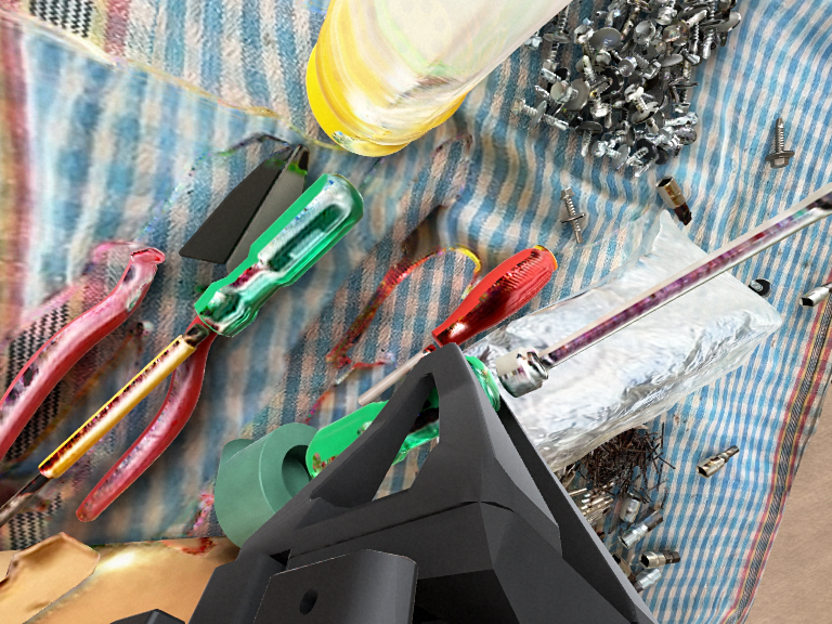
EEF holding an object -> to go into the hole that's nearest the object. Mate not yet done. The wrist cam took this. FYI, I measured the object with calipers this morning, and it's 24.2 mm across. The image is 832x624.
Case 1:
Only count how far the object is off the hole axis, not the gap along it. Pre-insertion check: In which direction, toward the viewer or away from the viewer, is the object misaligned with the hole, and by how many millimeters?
Toward the viewer, 5.7 mm
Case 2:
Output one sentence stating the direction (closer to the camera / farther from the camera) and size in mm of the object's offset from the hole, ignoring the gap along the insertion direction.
The object is 5.7 mm closer to the camera.
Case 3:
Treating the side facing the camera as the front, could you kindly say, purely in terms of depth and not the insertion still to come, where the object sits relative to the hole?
In front of it
